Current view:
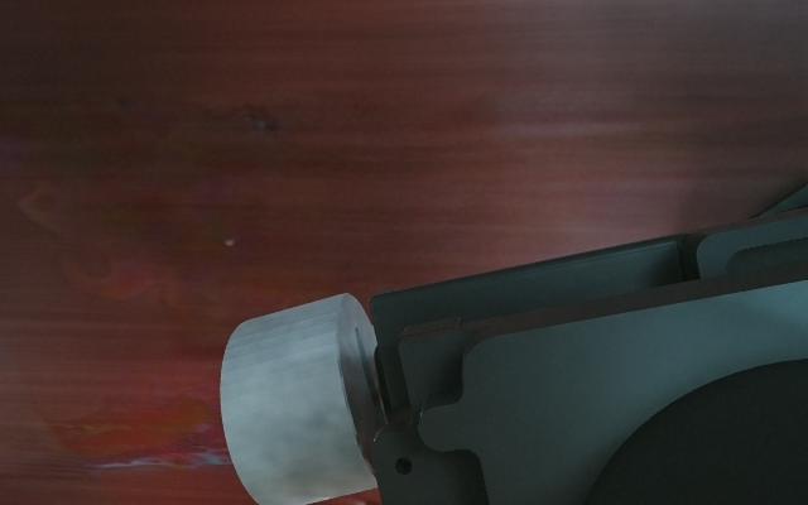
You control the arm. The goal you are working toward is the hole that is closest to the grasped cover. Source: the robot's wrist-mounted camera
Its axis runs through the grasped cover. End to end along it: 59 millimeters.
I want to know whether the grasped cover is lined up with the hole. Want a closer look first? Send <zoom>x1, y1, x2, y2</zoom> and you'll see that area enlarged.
<zoom>270, 235, 540, 505</zoom>
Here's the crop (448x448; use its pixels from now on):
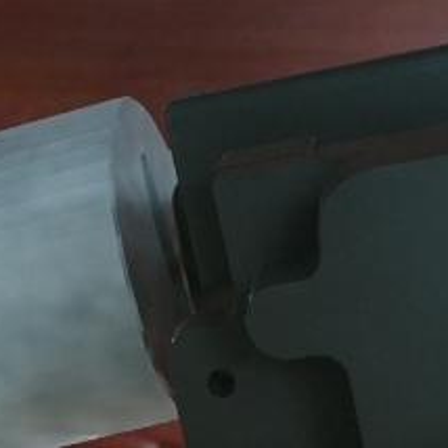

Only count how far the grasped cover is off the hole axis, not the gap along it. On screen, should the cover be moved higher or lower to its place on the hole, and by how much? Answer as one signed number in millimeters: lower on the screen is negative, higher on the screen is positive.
+6 mm

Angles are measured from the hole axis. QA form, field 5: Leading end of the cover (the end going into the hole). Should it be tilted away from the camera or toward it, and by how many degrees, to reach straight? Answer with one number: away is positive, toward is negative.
8.8°

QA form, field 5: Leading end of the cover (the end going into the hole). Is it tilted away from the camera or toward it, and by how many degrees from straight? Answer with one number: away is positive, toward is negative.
-8.8°
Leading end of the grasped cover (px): [186, 272]
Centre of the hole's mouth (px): [166, 245]
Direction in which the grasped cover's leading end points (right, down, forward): [-0.98, 0.22, -0.04]
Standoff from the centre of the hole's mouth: 3 mm
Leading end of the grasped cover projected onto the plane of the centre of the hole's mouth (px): [172, 275]
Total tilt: 8.9°
